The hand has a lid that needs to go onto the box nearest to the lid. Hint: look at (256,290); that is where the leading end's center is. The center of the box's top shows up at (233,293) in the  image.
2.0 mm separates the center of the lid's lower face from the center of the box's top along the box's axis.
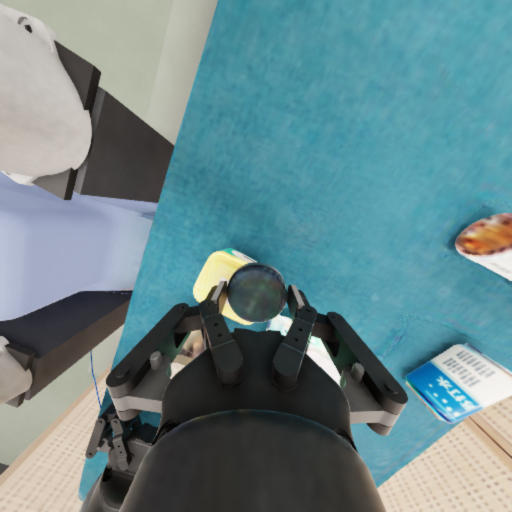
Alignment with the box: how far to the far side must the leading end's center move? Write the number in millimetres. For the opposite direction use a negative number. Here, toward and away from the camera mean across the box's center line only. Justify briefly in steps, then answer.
Leading end at (256,290), box at (233,293)
Gap along the axis ≈ 2.0 mm
Pushed straight on, it lands at (256,289)
Its miss has a component of 8.3 px to the near side
Scale that way ≈ 0.78 px/mm
Offset = 8.3 / 0.78 = 10.6 mm
So: 10.6
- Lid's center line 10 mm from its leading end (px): (256,294)
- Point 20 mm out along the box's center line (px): (229,303)
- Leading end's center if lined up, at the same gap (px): (232,294)
